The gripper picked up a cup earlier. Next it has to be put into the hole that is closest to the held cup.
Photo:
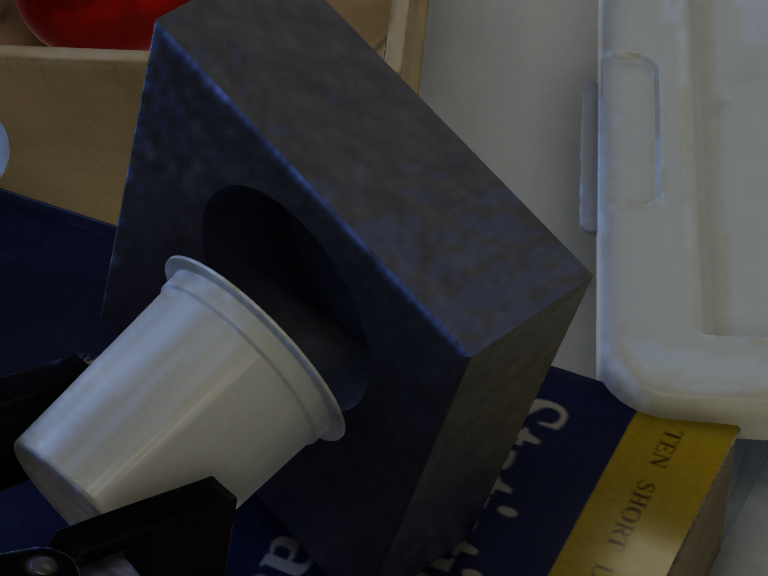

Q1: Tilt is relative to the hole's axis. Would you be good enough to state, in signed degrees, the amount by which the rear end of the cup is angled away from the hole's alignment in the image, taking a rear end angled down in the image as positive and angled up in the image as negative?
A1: +11.7°
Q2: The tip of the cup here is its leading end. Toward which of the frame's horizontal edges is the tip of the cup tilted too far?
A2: Toward the top edge
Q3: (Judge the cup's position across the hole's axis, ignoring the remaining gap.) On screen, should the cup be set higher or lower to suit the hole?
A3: higher
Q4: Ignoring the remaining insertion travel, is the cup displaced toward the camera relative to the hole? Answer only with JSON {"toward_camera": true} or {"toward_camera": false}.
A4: {"toward_camera": false}
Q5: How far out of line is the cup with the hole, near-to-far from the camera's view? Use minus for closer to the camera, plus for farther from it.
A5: +3 mm
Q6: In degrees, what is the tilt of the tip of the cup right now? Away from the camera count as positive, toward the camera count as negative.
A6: -11.5°
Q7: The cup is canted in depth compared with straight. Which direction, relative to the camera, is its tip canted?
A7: Toward the camera
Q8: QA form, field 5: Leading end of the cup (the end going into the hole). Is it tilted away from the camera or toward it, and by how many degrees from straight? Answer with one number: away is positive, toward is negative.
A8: -11.5°
